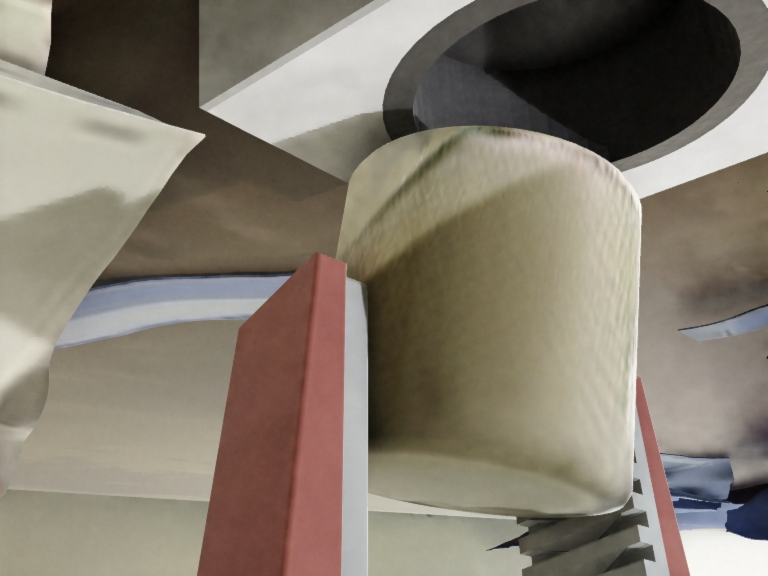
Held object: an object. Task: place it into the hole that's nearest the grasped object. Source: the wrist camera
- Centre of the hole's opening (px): [572, 96]
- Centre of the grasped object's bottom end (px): [491, 201]
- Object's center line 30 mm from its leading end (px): [468, 423]
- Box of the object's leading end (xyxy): [350, 120, 641, 262]
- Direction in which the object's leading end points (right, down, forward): [0.14, -0.92, 0.37]
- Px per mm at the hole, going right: 8.5
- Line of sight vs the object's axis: 61°
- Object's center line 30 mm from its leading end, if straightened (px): [523, 425]
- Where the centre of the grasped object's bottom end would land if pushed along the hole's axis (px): [485, 156]
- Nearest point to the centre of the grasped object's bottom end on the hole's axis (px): [581, 145]

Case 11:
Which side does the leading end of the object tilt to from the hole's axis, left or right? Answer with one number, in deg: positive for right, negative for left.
12

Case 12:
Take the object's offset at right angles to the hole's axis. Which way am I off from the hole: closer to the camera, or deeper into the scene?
Deeper into the scene.

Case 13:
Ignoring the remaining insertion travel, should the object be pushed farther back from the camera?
No.

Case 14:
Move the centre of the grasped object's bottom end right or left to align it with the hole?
Right

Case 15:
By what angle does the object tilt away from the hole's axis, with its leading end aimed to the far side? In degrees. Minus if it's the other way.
4

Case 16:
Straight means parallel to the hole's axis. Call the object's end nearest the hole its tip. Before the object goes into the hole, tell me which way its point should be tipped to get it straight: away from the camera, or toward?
Toward
